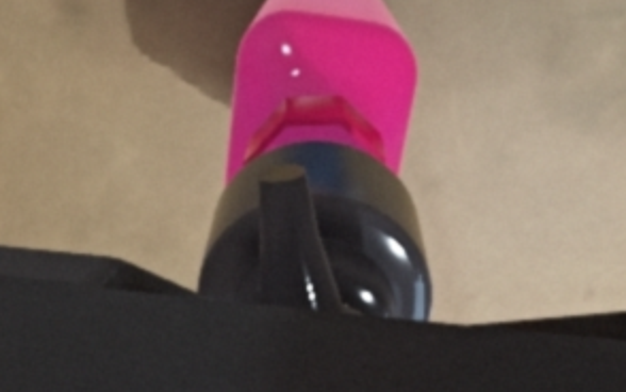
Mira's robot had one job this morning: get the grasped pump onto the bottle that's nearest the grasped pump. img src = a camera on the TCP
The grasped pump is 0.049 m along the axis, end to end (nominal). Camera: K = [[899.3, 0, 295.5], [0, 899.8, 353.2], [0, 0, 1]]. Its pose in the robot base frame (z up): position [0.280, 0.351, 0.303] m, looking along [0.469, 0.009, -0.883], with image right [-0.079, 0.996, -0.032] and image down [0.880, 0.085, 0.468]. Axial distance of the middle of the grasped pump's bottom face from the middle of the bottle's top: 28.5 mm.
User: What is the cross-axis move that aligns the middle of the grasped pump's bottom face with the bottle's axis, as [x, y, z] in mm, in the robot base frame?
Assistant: [-0.1, -0.3, 0.0]
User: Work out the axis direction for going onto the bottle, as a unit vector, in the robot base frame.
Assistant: [0.00, 0.00, -1.00]
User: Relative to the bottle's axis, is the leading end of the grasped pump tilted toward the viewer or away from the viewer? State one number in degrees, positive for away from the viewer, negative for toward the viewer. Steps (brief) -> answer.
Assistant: If it were straight, the grasped pump would be seen about 21° from end-on
It's seen about 26° from end-on
Its tail end leans 26 - 21 = 5° away from the viewer, so its leading end points toward the viewer
Answer: -5
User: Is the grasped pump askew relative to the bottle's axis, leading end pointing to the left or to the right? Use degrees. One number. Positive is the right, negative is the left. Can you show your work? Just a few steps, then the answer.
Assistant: Leading end at (315, 241)
20 mm back along its center line: (314, 301)
If it were straight, that would be at (313, 289)
The difference has a component of 1.5 px to the right
At about 6.71 px/mm, that's 1.5 / 6.71 = 0.2 mm
Its tail end leans asin(0.2 / 20) = 1° that way, so its leading end points to the left
Answer: -1
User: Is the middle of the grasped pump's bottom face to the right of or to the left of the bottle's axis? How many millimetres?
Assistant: 0.3 mm right
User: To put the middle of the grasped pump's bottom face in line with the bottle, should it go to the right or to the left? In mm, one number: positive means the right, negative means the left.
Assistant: -0.3
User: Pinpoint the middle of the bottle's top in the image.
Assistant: (315, 189)
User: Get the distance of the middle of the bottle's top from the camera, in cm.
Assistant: 17.9 cm
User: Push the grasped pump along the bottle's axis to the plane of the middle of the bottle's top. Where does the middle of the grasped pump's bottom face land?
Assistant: (317, 189)
